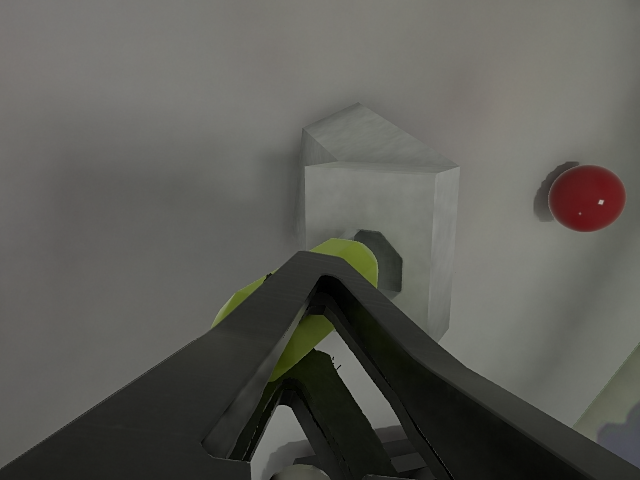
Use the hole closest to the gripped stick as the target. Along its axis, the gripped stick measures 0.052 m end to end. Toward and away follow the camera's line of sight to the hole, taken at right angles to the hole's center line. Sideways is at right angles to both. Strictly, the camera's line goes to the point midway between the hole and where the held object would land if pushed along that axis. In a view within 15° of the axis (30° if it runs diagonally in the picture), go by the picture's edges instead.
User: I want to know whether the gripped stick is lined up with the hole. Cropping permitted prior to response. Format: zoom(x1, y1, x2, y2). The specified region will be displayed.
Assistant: zoom(260, 160, 440, 340)
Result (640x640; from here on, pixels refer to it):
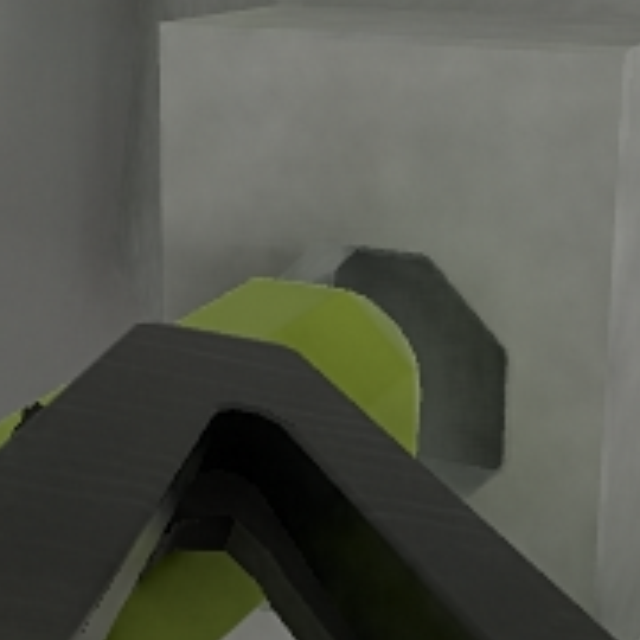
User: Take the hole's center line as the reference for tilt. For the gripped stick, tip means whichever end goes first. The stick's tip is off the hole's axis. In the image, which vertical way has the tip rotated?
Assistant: Up
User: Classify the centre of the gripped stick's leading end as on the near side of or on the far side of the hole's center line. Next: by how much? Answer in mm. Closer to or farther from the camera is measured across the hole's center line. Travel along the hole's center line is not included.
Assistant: far side, 0.2 mm
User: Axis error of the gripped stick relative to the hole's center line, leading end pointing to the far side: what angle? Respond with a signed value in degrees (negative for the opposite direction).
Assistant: -3
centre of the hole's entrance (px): [368, 388]
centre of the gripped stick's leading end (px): [345, 368]
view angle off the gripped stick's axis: 34°
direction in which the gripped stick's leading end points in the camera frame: [0.52, -0.29, 0.80]
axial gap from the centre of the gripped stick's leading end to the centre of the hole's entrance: 1.2 mm
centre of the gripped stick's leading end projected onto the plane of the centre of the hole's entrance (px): [351, 365]
